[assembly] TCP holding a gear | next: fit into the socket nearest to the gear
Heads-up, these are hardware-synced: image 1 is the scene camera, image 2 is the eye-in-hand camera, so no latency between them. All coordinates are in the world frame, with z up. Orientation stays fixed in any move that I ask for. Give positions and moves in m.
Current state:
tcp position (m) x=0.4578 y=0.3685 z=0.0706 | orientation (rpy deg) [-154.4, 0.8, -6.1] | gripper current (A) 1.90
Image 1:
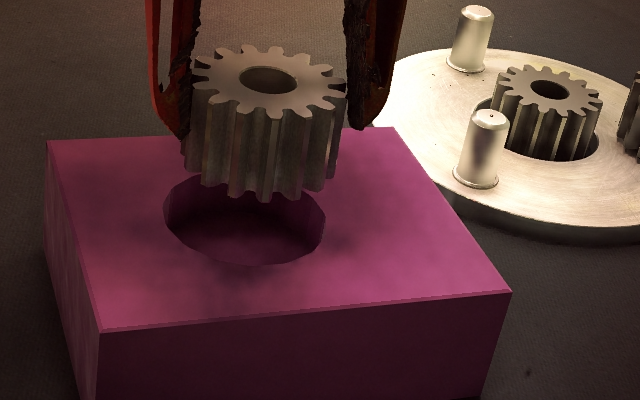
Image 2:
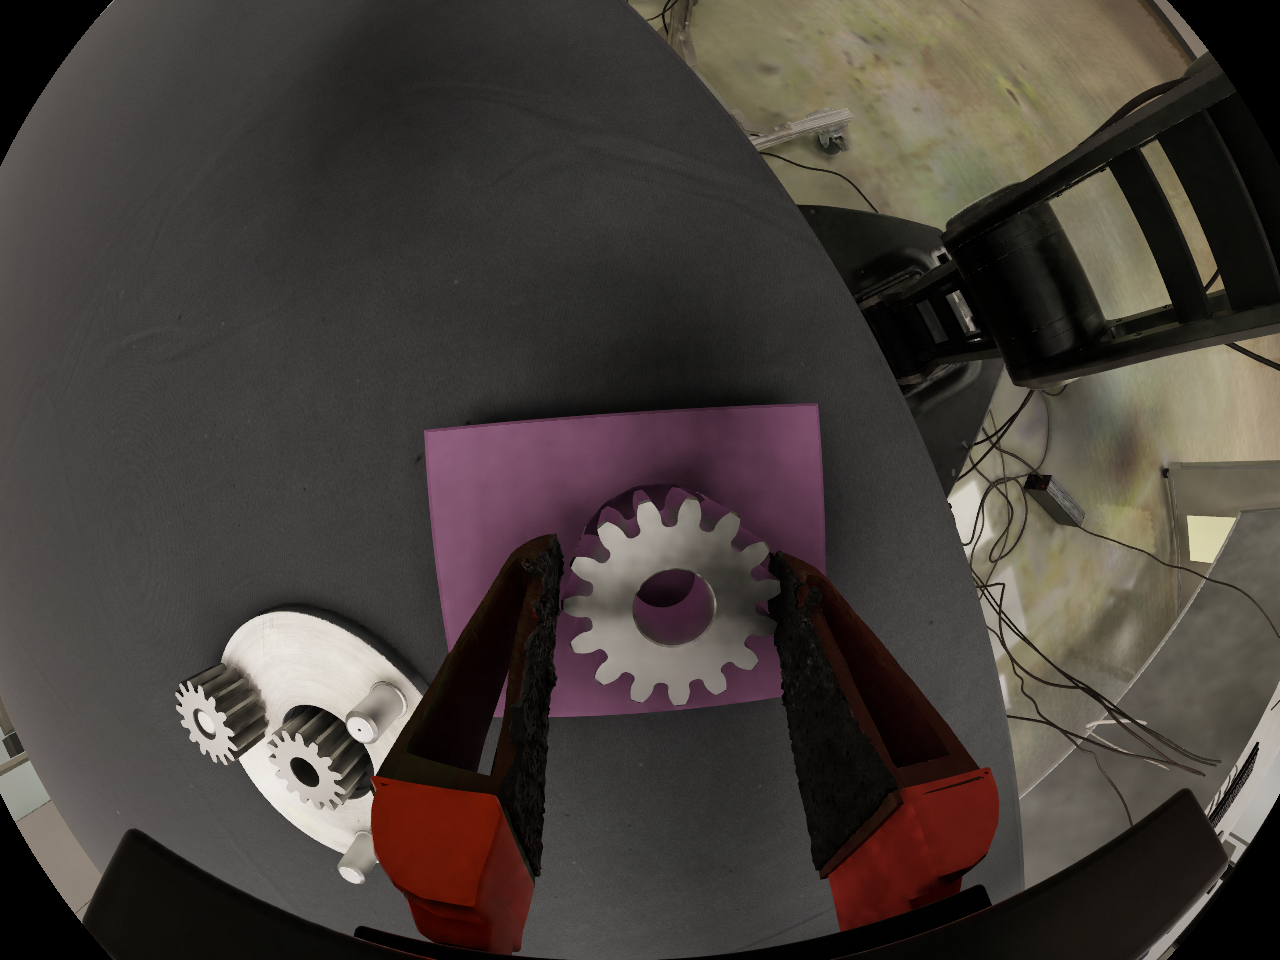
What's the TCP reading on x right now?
0.4578 m

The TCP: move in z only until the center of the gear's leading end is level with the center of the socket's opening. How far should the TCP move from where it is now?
x=0.0000 y=0.0000 z=-0.0197

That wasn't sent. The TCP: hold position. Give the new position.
x=0.4578 y=0.3685 z=0.0706
